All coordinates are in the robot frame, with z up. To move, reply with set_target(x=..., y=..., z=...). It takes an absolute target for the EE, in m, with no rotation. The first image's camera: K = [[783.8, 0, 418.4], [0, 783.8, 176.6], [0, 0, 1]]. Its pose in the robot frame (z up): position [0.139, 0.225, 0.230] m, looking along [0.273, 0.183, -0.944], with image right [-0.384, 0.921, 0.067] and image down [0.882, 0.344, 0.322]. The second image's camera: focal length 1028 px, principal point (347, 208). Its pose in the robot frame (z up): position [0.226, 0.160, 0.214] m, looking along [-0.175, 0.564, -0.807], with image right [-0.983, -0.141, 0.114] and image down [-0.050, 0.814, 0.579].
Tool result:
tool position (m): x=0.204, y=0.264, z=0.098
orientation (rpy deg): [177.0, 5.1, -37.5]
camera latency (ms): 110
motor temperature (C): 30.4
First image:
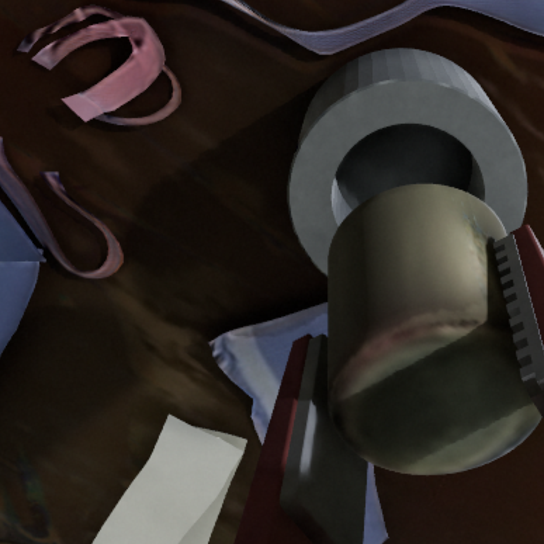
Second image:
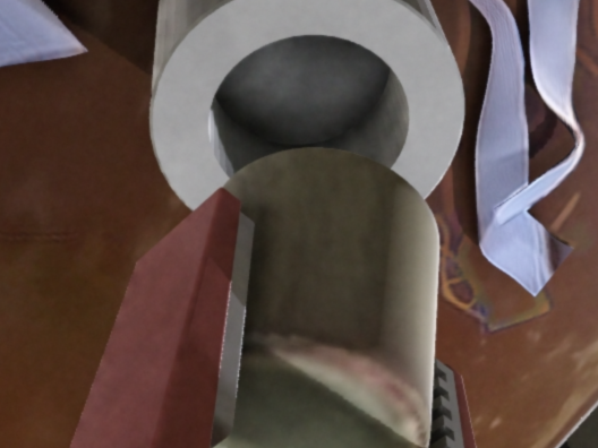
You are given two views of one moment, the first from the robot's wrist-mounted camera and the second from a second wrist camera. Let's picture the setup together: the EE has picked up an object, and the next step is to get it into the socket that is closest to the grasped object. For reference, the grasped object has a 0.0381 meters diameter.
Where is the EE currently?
x=0.204, y=0.264, z=0.098
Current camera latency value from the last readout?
110 ms
